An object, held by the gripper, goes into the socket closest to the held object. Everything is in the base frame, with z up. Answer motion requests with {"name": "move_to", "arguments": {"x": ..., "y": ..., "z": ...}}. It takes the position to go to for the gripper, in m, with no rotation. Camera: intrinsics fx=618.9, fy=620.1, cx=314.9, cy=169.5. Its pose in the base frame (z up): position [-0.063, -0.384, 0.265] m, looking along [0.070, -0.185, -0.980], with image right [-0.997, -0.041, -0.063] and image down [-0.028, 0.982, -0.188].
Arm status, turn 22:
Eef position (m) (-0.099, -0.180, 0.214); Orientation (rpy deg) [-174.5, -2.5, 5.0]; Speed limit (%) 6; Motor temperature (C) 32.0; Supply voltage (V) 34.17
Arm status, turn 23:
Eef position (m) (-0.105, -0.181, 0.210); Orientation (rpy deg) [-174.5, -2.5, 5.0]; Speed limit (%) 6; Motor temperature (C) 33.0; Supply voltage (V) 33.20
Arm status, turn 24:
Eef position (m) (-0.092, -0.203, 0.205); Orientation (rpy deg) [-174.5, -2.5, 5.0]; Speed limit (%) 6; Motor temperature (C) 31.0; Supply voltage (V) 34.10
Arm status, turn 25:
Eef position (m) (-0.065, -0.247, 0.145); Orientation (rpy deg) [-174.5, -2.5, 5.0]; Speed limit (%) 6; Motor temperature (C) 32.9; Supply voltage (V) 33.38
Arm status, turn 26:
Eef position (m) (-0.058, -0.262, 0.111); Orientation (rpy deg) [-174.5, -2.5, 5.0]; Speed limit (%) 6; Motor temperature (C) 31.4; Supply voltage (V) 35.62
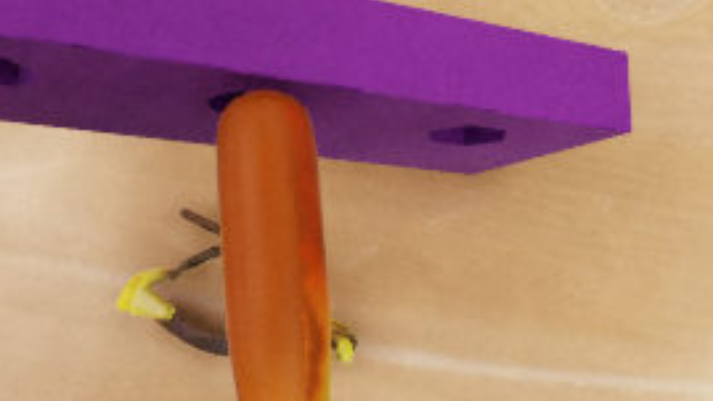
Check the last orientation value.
[-174.5, -2.5, 5.0]
